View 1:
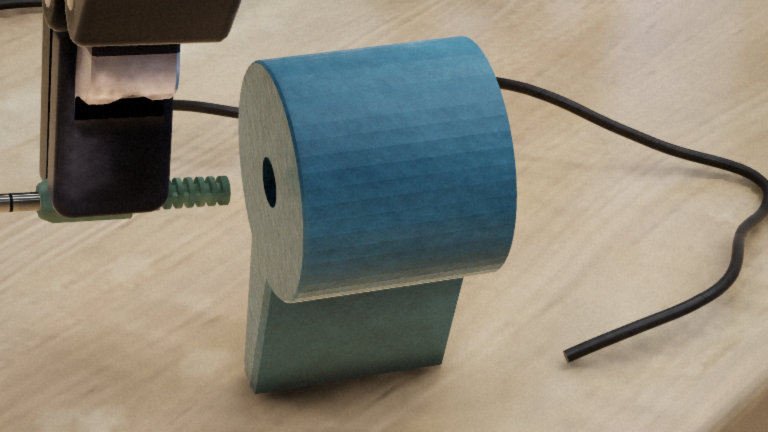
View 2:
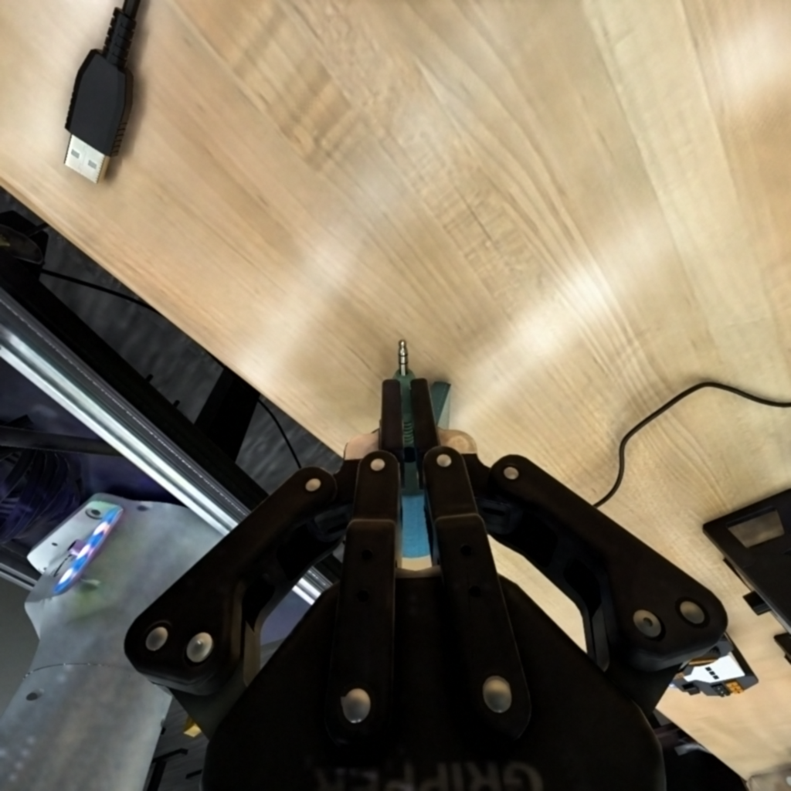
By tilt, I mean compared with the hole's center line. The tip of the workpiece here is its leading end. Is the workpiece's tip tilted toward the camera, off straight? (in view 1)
No.
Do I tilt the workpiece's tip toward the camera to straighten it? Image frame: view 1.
Yes.
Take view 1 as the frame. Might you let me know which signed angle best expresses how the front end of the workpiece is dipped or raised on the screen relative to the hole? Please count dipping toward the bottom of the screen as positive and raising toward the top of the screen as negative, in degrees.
+4°
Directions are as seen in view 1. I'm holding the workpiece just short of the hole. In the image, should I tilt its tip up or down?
Up
